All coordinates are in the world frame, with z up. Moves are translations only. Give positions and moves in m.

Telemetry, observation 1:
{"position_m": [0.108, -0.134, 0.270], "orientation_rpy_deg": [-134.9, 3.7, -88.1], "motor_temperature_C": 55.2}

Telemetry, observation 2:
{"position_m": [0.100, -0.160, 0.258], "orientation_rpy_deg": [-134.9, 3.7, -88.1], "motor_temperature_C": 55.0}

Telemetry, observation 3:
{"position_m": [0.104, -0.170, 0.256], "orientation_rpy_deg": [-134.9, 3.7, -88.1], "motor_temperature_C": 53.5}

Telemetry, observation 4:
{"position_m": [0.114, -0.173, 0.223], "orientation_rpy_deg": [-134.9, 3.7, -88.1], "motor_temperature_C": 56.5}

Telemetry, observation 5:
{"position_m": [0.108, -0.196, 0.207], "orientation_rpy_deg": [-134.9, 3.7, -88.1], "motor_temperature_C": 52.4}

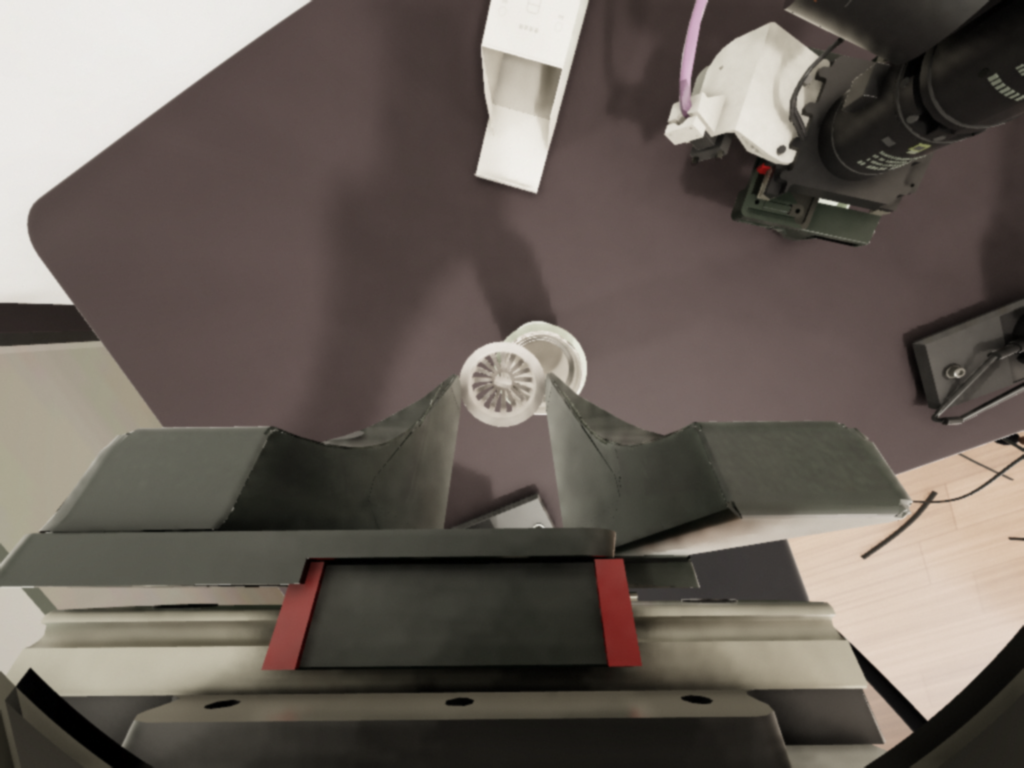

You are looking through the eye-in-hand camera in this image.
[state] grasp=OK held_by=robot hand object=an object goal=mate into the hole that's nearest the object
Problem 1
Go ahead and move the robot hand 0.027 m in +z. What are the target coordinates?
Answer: [0.108, -0.196, 0.234]
